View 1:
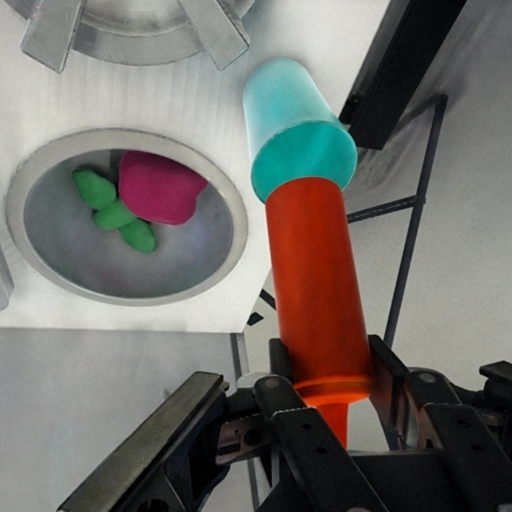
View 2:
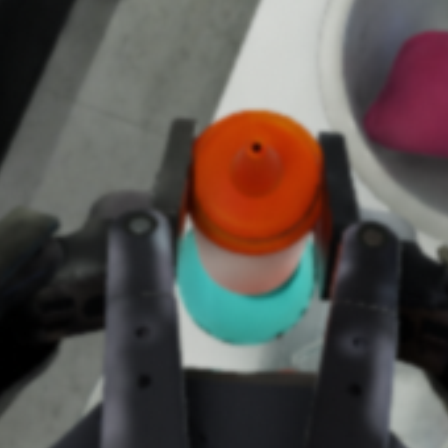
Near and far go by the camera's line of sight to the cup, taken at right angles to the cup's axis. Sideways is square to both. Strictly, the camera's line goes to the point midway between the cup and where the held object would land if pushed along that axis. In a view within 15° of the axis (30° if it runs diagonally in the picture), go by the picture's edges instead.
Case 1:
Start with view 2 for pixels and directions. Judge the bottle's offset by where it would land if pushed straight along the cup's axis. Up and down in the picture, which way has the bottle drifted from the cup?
Up

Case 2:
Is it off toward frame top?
Yes

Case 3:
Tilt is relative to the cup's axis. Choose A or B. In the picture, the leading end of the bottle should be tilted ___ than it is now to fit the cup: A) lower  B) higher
B

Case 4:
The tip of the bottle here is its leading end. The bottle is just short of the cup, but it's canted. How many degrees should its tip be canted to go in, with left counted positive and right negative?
-5°

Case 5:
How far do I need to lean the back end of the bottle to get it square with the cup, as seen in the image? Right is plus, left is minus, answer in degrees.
-5°

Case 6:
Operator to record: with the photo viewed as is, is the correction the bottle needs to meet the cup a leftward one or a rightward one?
Leftward
